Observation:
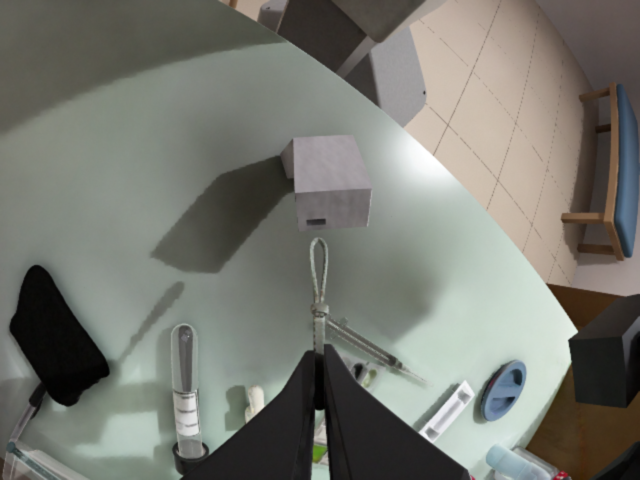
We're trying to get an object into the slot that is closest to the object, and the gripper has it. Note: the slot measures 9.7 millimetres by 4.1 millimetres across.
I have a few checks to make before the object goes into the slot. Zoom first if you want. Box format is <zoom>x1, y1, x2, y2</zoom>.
<zoom>270, 210, 370, 310</zoom>
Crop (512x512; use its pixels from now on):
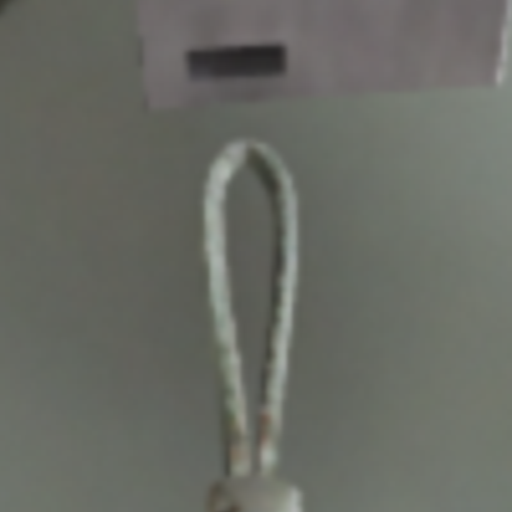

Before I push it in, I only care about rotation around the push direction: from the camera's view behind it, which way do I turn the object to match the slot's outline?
Counterclockwise

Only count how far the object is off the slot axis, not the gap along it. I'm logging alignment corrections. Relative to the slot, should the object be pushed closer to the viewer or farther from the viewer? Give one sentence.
It should be pushed closer to the viewer.

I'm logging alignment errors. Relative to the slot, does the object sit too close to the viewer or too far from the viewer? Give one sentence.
It sits too far from the viewer.

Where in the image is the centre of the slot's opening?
(236, 62)

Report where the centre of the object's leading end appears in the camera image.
(248, 152)

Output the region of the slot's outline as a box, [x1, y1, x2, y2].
[186, 43, 285, 80]

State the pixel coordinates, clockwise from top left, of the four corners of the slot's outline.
(186, 50), (284, 43), (285, 74), (188, 80)

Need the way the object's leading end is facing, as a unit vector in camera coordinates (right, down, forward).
[-0.01, -0.72, 0.69]

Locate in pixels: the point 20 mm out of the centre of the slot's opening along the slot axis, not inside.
(252, 213)

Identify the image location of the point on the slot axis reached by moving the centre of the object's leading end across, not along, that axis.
(241, 115)

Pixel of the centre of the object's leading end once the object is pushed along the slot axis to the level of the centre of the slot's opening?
(242, 99)

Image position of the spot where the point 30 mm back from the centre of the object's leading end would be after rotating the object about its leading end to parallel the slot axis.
(275, 405)

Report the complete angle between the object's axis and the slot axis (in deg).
4°
